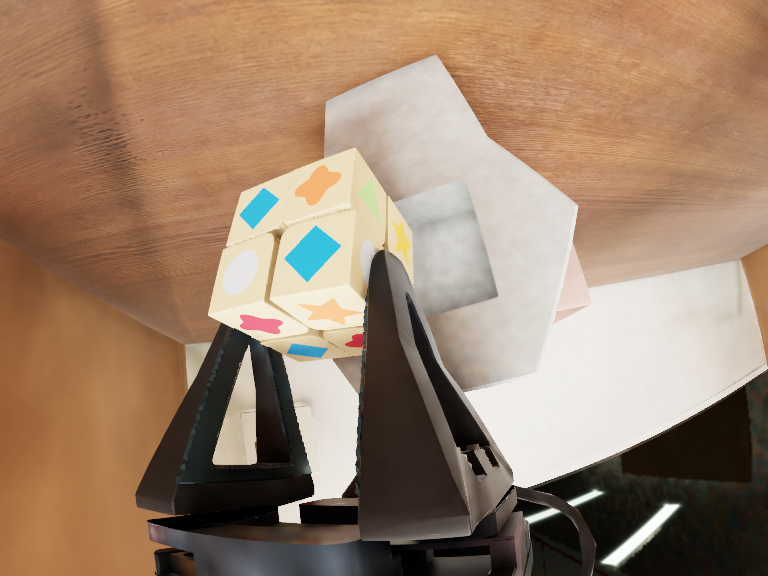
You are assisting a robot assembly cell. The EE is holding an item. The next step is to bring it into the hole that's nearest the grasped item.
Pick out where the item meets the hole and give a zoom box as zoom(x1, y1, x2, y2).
zoom(210, 140, 560, 490)
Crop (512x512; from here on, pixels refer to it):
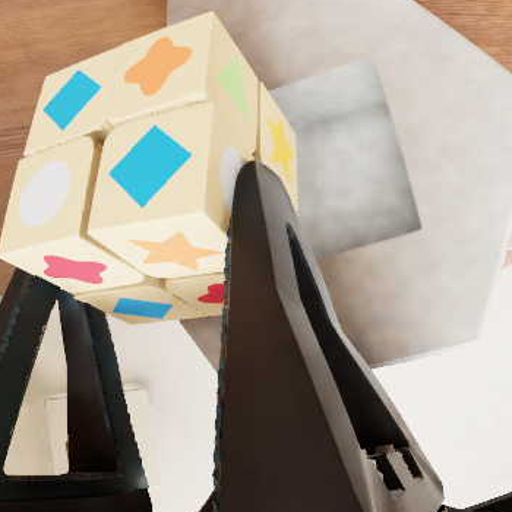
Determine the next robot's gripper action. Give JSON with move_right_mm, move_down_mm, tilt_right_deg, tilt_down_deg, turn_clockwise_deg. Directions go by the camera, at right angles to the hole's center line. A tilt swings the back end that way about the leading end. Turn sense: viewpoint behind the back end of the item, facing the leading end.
{"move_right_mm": 24.3, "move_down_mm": -17.8, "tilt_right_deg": 1, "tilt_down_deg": 13, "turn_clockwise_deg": -5}
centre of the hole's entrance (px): [307, 164]
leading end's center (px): [213, 229]
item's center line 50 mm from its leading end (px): [100, 129]
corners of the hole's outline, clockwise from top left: [210, 112], [373, 55], [423, 230], [237, 279]
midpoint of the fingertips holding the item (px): [153, 202]
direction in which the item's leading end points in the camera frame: [0.41, 0.43, 0.81]
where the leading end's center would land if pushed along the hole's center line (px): [226, 235]
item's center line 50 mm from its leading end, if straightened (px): [96, 177]
